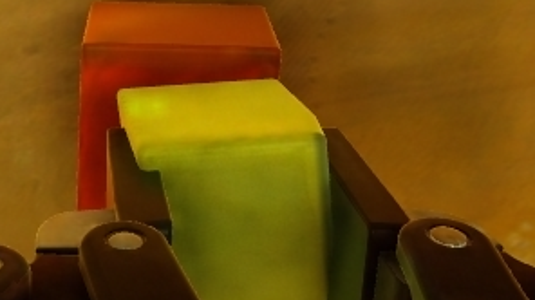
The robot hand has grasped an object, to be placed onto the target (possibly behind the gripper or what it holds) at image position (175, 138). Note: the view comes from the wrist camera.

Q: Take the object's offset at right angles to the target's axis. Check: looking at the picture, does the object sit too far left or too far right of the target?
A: Too far right
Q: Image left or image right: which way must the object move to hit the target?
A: Image left
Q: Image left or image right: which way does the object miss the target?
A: Image right
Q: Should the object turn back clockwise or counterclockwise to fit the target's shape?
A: clockwise
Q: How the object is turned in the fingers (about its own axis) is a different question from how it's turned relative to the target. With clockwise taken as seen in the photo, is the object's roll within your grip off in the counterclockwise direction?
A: Yes
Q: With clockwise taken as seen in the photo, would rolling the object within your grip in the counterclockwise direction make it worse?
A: Yes
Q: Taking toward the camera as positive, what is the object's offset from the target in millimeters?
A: -4.4 mm
